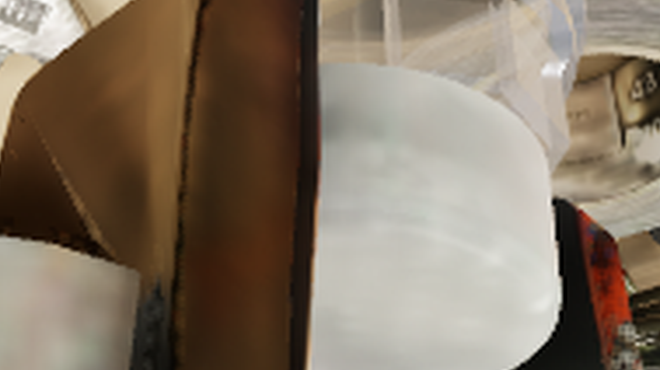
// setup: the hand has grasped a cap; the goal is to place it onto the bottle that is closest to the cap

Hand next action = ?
Swing the cap's back end 5° right, pivoting on its leading end. Shift the cap 4 mm right. Then guide it straight on.
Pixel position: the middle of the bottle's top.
(413, 163)
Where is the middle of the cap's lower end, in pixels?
(356, 183)
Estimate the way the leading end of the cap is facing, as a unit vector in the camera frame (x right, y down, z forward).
[0.08, -0.85, 0.52]
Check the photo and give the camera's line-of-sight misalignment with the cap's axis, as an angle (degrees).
56
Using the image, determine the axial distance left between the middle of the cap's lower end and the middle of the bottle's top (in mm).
2
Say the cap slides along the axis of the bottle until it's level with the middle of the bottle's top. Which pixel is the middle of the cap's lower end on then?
(355, 163)
